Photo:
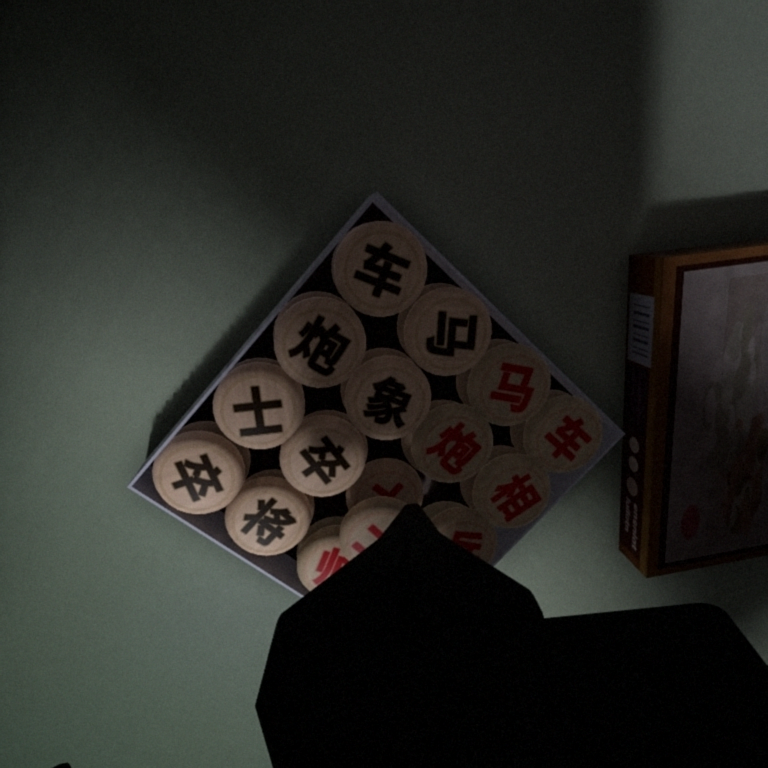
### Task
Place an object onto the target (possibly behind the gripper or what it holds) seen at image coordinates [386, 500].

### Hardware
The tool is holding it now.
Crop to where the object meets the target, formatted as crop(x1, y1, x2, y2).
crop(270, 420, 460, 610)
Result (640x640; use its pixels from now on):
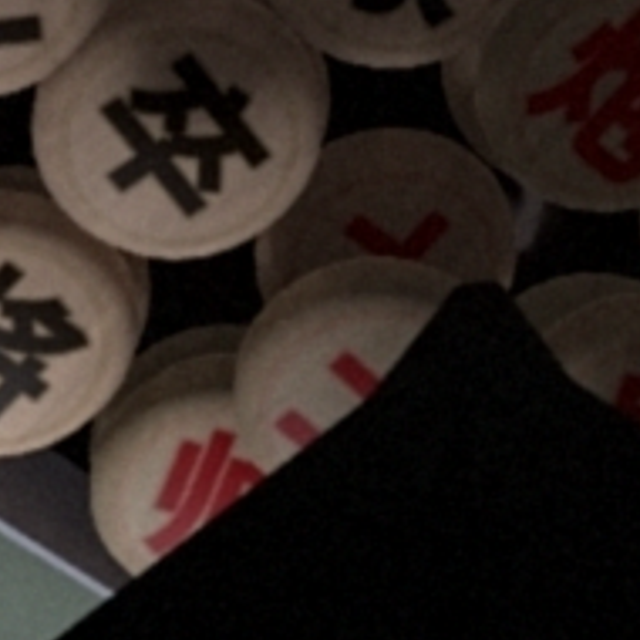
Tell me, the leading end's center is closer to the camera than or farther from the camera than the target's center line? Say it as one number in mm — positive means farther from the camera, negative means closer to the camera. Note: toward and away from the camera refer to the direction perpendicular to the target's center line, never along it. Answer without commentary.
5
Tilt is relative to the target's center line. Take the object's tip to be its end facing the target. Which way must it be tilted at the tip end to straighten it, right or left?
left
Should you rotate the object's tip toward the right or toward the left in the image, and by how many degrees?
Toward the left, 5°
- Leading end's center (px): [374, 365]
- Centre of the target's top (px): [392, 272]
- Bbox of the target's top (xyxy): [268, 158, 514, 380]
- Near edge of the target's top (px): [363, 163]
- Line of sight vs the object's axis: 33°
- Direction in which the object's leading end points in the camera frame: [-0.05, -0.30, 0.95]
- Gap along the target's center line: 8 mm
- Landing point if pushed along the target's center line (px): [363, 321]
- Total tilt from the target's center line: 5°
